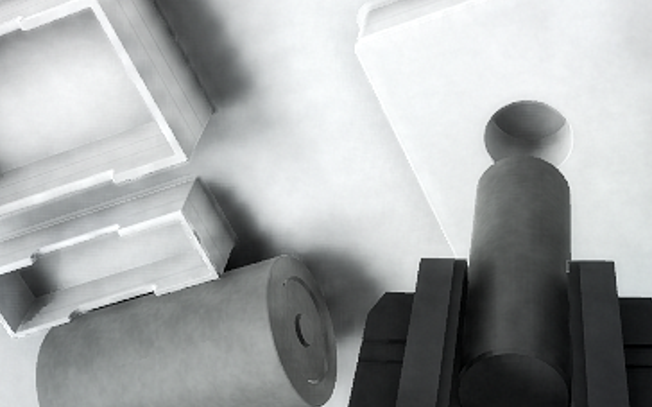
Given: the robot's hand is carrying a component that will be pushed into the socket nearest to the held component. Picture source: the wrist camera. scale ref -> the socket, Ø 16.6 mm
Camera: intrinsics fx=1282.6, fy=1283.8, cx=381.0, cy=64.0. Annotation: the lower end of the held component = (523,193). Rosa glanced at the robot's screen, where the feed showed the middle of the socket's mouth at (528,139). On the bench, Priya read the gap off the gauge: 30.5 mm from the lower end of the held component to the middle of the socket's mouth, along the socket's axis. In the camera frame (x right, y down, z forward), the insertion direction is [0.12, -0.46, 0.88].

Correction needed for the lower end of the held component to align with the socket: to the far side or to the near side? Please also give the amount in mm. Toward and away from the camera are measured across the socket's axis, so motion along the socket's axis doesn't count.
far side, 7 mm
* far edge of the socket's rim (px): (526,175)
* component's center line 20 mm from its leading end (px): (519,265)
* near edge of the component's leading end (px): (525,154)
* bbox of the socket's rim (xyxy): [484, 101, 572, 175]
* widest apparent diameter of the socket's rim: 87 px
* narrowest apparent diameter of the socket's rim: 74 px
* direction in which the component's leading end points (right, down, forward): [0.12, -0.47, 0.87]
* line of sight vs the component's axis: 34°
